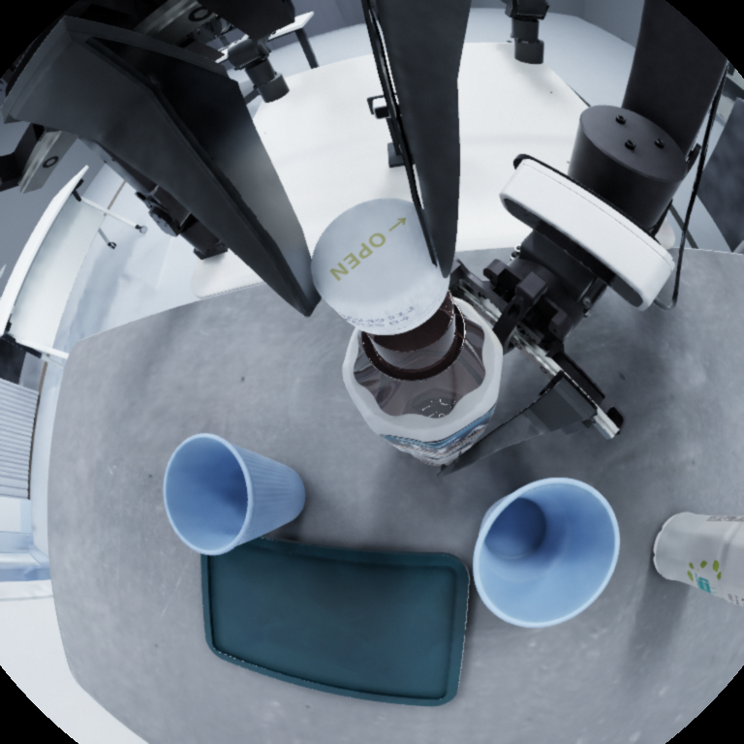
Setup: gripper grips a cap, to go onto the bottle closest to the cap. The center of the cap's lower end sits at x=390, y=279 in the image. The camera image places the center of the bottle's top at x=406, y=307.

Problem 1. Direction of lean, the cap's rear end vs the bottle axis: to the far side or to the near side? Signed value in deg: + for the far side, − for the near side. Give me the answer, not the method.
-4
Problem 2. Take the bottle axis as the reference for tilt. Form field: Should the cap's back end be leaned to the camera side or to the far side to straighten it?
The back end should be leaned 4° to the far side.
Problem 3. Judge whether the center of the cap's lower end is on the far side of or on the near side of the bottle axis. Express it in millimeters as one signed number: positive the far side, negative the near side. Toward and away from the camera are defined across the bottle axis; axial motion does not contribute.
6.1
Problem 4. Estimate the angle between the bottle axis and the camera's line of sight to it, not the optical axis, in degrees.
31
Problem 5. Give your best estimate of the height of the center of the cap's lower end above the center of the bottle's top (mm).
5.4
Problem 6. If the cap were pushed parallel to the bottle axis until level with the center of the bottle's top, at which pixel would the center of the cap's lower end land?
x=394, y=290
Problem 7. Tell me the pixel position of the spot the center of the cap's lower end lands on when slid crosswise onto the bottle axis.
x=403, y=296
